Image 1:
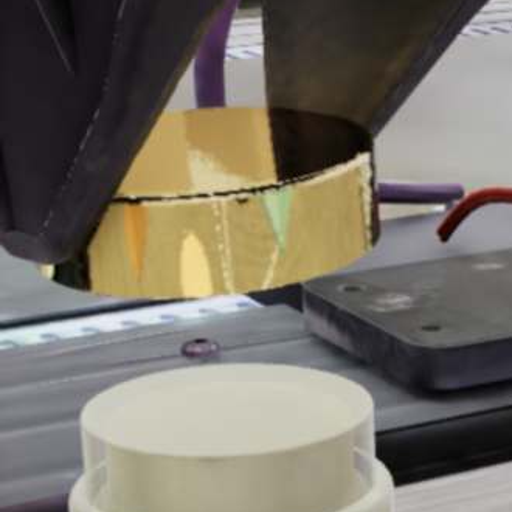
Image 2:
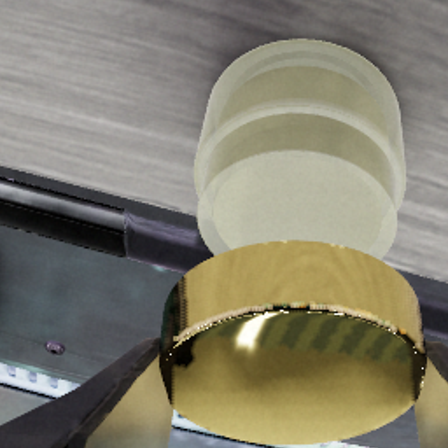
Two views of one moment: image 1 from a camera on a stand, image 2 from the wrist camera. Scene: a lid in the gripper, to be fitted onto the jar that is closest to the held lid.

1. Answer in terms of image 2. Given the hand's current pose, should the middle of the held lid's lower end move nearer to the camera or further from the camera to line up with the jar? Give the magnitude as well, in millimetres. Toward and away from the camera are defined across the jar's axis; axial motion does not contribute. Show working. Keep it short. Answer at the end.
Image 2: leading end at (291, 326), jar at (296, 226)
Image 1: leading end at (208, 243), jar at (228, 406)
Let g be the gap along the axis, d the offset away from image 2's camera, and s the offset to the right in image 2
s ≈ 0.4 mm
In image 2 it looks 21.4 mm out along the axis: 0.73 g + 0.68 d = 21.4
In image 1 it looks -1.6 mm across the axis (right is positive): -0.65 d - 0.76 s = -1.6
Solving: g = 27.5 mm, d = 2.0 mm
Final answer: nearer, 2.0 mm

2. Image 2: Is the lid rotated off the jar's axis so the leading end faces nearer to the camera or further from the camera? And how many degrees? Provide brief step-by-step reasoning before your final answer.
Leading end at (291, 326)
10 mm back along its center line: (292, 365)
If it were straight, that would be at (289, 365)
The difference has a component of 0.2 px nearer to the camera
At about 2.52 px/mm, that's 0.2 / 2.52 = 0.1 mm
Its tail end leans asin(0.1 / 10) = 1° that way, so its leading end points further from the camera
Final answer: further, 1°

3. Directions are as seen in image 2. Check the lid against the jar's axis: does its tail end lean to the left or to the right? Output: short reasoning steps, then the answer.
Leading end at (291, 326)
10 mm back along its center line: (292, 365)
If it were straight, that would be at (289, 365)
The difference has a component of 3.2 px to the right
At about 4.84 px/mm, that's 3.2 / 4.84 = 0.7 mm
Its tail end leans asin(0.7 / 10) = 4° that way, so its leading end points to the left
Final answer: right
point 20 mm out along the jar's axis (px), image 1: (221, 288)
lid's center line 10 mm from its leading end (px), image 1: (202, 182)
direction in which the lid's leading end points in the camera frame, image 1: [0.04, 0.91, 0.40]
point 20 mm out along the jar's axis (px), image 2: (292, 293)
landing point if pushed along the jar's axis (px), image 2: (297, 232)
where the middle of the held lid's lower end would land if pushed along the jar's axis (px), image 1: (218, 404)

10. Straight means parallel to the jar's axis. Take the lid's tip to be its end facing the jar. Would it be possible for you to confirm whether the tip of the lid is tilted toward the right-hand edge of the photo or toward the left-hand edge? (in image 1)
It is tilted toward the right-hand edge.

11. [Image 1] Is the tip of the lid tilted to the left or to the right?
The tip is tilted to the right.
